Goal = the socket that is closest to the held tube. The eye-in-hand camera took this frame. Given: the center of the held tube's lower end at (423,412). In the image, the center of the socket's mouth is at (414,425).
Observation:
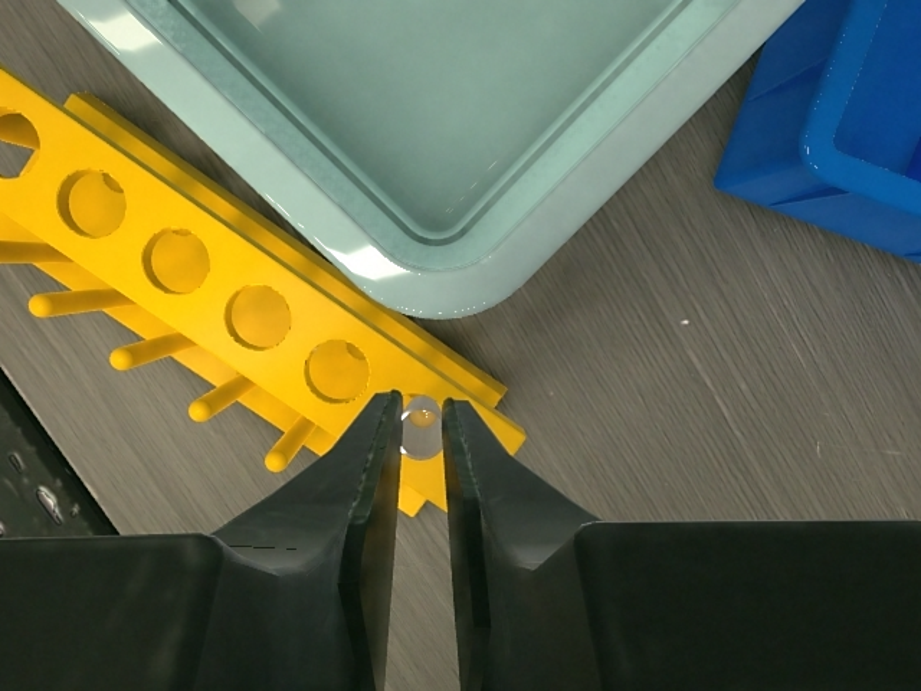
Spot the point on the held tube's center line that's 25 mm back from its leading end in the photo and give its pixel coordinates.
(422,417)
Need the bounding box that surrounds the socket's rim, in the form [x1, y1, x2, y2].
[382, 394, 445, 455]
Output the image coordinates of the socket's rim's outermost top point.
(413,393)
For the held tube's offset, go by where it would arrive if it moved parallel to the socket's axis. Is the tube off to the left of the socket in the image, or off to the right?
It's off to the right.
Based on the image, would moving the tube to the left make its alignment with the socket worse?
No
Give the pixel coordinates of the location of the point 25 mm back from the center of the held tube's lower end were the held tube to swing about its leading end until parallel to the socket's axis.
(421,431)
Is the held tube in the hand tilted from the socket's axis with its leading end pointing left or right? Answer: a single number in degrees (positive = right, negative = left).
-0.7
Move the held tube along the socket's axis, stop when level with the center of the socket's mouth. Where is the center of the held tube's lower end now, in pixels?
(423,409)
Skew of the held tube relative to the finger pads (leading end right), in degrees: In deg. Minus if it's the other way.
-0.1
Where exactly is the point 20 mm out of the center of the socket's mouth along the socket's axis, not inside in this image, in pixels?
(412,440)
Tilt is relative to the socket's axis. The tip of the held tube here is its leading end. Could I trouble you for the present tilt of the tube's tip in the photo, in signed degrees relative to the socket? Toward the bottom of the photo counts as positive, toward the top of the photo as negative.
+9.5°
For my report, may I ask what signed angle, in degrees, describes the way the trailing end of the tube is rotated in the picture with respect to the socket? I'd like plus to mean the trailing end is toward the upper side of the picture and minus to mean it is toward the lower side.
+9.5°
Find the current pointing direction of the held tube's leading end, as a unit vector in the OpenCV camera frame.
[-0.05, 0.04, 1.00]
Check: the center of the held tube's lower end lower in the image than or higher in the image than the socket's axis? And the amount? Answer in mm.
5.3 mm higher
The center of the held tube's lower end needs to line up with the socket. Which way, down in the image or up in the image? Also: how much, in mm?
5.3 mm down
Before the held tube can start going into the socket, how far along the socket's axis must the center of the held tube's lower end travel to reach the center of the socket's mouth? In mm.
Hard to tell from nearly end-on: about 0 to 14 mm. A side view would settle it.
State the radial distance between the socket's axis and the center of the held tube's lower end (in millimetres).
6.2
